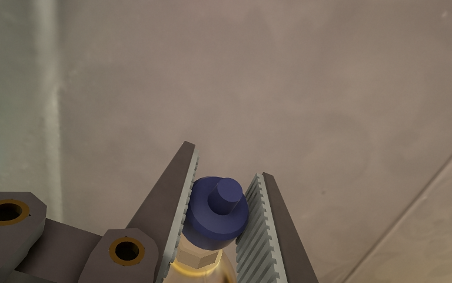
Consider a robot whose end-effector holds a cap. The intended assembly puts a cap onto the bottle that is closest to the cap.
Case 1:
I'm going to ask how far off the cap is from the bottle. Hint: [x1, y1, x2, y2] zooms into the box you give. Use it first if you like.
[110, 120, 270, 280]
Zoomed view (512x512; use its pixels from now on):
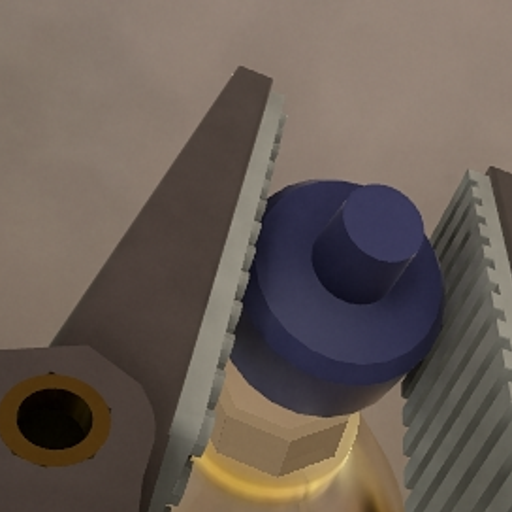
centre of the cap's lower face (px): (317, 311)
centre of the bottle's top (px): (286, 366)
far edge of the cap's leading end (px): (348, 229)
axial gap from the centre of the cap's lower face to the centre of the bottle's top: 6 mm
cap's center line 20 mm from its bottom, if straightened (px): (359, 184)
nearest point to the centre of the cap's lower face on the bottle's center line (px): (297, 330)
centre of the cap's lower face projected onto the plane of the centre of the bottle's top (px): (306, 346)

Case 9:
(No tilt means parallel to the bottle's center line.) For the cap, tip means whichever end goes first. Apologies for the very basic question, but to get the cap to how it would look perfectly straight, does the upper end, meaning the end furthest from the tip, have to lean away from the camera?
Yes

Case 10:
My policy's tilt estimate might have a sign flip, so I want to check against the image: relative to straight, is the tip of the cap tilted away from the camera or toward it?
The tip is tilted away from the camera.

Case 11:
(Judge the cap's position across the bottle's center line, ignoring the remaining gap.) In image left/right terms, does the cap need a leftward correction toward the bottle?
Yes

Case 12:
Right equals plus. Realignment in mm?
-2 mm

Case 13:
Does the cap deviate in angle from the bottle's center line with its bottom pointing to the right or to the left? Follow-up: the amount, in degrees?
left, 9°

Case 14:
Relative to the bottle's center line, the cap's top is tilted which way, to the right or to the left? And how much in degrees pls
right, 9°

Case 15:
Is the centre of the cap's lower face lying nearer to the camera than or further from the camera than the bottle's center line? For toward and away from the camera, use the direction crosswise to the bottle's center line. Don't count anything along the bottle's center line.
further

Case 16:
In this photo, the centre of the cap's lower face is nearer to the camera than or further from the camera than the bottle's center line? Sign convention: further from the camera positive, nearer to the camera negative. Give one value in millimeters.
4
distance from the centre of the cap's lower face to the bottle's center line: 4 mm
